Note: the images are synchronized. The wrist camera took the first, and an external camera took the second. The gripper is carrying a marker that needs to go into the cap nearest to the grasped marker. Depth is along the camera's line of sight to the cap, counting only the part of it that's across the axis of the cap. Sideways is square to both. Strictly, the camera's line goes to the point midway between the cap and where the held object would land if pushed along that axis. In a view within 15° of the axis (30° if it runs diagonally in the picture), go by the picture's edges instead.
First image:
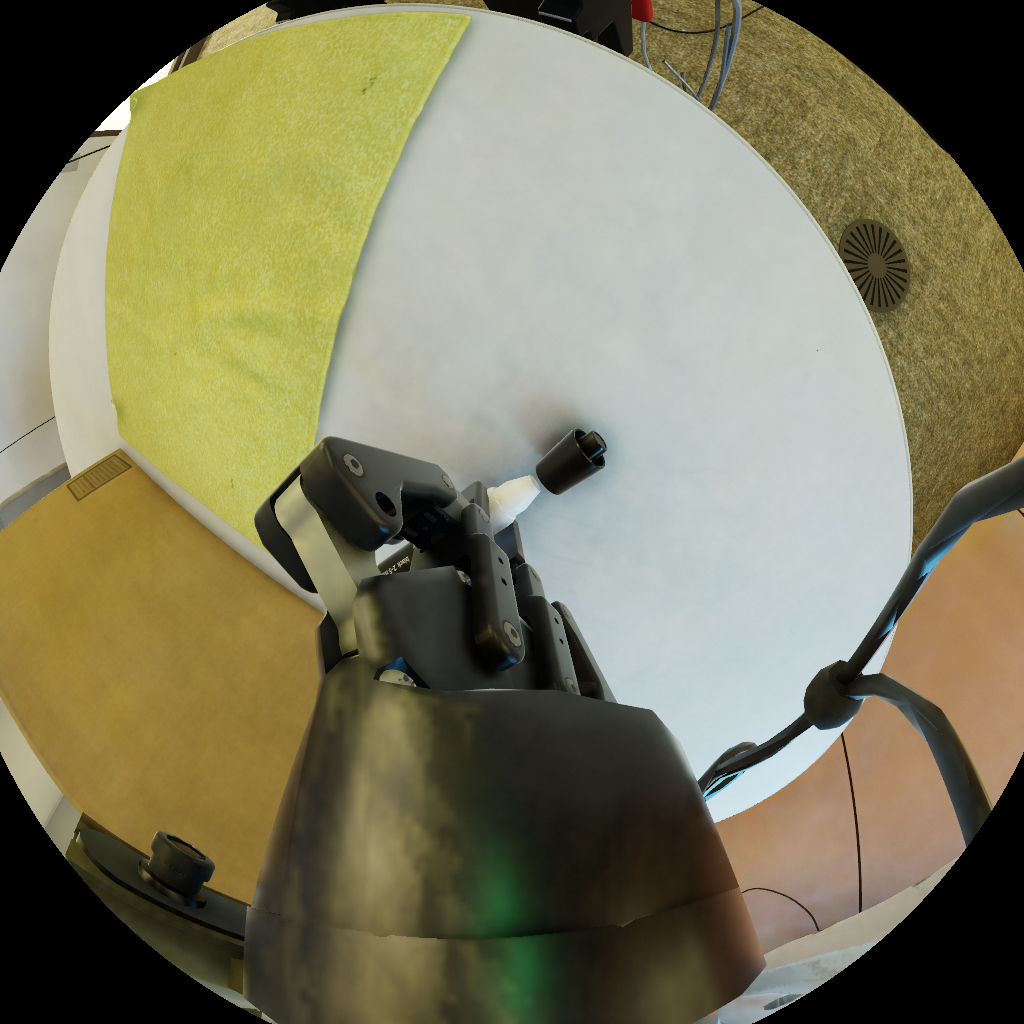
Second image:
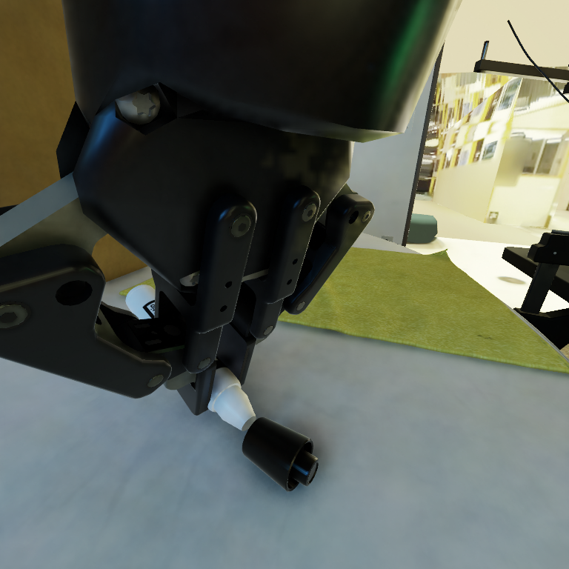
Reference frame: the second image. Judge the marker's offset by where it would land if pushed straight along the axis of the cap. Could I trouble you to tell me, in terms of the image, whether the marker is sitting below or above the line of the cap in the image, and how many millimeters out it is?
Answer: Above, 2.8 mm
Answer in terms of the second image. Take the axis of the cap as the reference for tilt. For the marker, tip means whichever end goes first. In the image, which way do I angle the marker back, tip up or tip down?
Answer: Tip up
